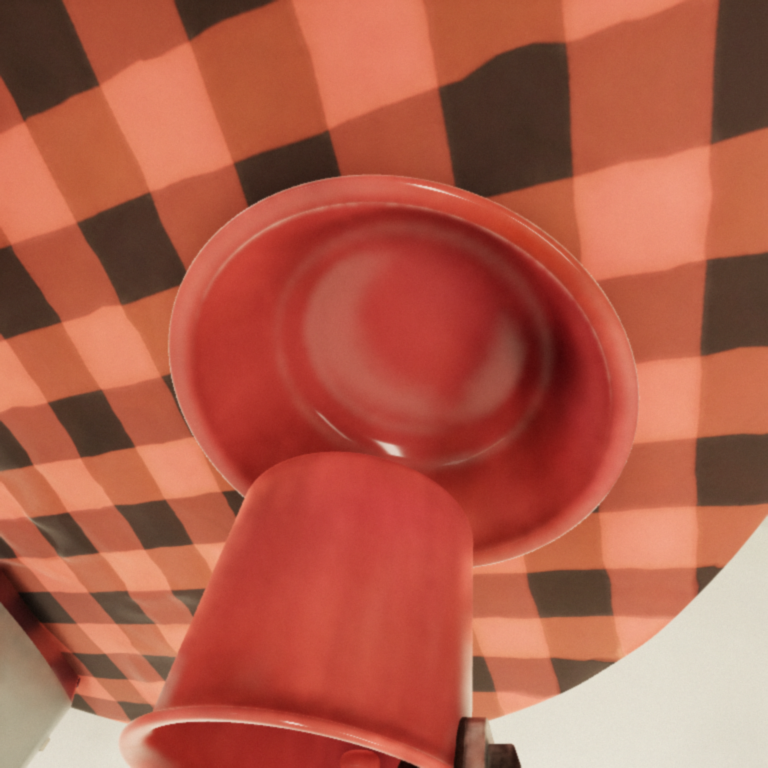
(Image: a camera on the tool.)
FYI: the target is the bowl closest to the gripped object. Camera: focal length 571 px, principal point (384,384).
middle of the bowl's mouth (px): (385,418)
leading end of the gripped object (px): (358,525)
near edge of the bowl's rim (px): (454,209)
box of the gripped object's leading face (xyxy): [250, 448, 469, 586]
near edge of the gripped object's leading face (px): (383,454)
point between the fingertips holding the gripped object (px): (467,744)
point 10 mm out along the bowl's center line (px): (379,436)
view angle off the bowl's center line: 40°
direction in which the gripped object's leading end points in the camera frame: [0.14, -0.64, 0.76]
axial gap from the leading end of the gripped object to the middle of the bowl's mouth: 21.9 mm
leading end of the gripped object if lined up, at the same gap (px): (371,459)
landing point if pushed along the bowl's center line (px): (372,482)
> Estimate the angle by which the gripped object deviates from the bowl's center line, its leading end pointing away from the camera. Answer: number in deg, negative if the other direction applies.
-4
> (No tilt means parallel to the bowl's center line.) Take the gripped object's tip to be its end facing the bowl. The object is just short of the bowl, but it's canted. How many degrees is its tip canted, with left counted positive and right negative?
+5°
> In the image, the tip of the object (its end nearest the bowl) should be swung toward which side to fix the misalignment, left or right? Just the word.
right
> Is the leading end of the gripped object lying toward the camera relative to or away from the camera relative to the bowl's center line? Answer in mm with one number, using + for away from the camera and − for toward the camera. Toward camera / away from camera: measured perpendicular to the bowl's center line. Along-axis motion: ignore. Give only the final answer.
32.5
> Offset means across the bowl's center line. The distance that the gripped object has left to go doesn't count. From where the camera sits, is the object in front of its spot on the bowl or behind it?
behind
